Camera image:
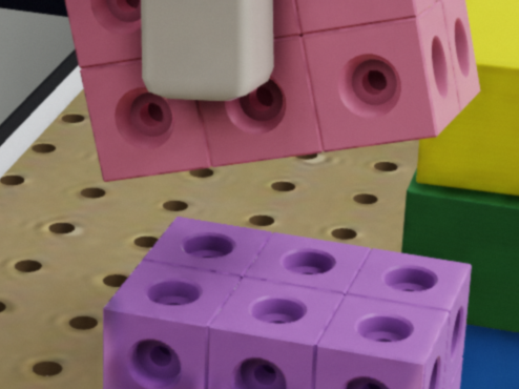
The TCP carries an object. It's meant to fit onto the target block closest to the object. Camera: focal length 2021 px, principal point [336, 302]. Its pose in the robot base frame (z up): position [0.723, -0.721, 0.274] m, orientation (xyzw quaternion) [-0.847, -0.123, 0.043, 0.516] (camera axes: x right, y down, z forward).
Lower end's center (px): [297, 136]
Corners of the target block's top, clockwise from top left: [175, 214], [473, 262], [427, 364], [100, 307]
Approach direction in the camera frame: [-0.05, 0.88, 0.46]
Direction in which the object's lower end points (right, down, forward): [0.18, 0.95, 0.24]
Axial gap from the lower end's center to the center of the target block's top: 29 mm
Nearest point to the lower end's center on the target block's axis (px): [300, 140]
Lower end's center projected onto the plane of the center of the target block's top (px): [290, 280]
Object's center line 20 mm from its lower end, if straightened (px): [302, 30]

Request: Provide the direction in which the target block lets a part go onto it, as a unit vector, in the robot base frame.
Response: [0.00, 0.00, -1.00]

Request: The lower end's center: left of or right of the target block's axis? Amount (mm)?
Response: Left, 1 mm

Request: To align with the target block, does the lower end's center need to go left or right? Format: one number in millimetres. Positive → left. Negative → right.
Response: -1

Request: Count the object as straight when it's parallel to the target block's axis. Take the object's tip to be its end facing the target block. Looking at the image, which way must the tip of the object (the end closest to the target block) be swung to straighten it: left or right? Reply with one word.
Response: left

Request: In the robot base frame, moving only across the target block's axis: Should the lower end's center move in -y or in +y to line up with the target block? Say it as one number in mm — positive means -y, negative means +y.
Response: 1

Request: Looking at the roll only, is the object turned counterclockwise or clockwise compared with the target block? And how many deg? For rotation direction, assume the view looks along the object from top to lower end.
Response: Counterclockwise, 1°

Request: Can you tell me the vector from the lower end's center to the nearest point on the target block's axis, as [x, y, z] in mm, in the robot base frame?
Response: [0.9, -1.5, 0.0]

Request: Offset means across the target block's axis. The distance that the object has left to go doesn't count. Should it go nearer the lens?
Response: Yes

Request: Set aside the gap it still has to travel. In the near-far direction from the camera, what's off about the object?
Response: It's too far from the camera.

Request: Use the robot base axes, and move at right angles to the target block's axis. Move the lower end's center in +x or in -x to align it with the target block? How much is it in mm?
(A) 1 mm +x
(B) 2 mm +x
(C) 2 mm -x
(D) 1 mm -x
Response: A

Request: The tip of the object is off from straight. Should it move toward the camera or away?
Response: away

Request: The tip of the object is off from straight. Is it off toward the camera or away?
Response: toward

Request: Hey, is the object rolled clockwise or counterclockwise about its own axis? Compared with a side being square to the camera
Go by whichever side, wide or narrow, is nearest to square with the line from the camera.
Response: Clockwise

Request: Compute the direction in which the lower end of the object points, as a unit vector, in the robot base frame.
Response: [0.28, -0.16, -0.95]
